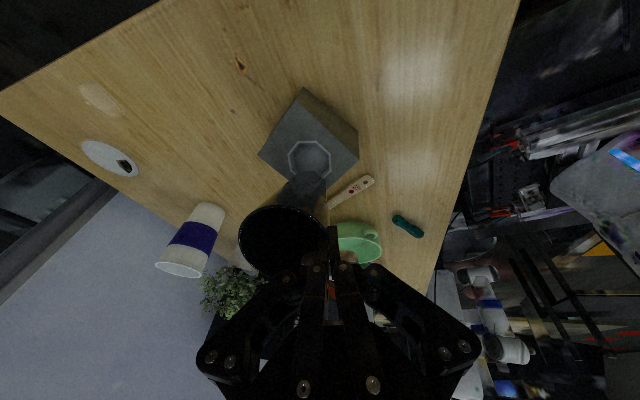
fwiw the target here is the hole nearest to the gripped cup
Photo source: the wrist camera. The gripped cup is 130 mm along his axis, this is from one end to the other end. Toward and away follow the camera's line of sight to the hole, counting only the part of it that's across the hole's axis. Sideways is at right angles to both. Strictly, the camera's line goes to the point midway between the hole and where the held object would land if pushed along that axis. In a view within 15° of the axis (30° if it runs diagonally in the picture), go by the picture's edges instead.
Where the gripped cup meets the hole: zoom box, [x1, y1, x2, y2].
[200, 80, 430, 310]
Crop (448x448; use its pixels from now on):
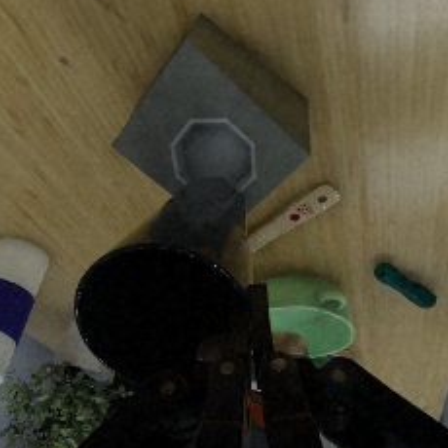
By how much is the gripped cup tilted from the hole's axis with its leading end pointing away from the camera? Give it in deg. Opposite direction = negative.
+9
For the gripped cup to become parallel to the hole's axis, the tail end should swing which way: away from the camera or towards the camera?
Away
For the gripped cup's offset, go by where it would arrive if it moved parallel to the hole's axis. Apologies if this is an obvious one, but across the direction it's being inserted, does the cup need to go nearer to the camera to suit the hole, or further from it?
nearer
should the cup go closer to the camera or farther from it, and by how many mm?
closer to the camera, 31.2 mm
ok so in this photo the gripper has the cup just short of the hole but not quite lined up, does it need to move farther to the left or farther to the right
farther to the left
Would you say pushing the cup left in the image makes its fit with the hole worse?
No
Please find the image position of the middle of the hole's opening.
(213, 161)
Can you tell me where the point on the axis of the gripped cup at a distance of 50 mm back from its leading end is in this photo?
(198, 240)
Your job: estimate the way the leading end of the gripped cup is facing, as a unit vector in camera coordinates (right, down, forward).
[0.11, -0.43, 0.90]
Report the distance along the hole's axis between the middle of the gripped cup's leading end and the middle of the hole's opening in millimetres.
Can't tell exactly from this far: probably 0 to 21 mm. A closer look would help.
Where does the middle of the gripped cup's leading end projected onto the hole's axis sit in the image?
(210, 166)
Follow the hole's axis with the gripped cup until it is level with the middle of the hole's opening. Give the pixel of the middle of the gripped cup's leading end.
(213, 204)
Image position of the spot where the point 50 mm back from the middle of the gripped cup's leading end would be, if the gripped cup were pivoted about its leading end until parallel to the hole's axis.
(194, 250)
